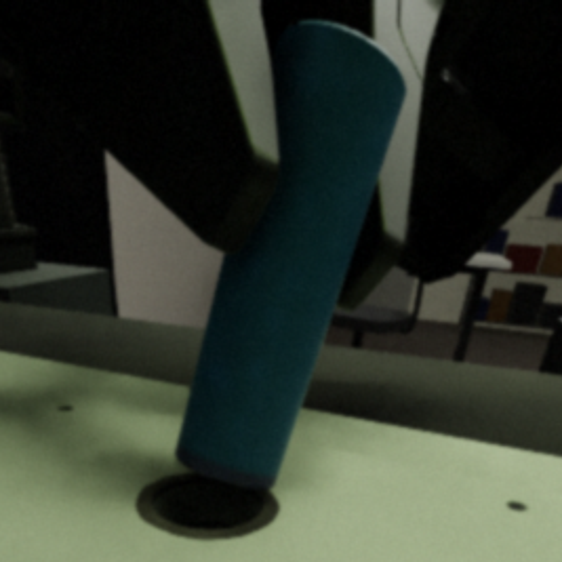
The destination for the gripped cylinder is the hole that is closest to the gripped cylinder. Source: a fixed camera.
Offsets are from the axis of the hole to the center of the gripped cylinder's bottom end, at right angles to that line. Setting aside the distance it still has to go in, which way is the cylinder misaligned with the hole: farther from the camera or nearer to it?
Farther
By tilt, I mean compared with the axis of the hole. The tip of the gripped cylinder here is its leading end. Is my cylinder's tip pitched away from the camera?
No.
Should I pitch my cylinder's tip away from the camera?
Yes.
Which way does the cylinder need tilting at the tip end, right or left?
Right
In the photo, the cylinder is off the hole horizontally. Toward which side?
The right side
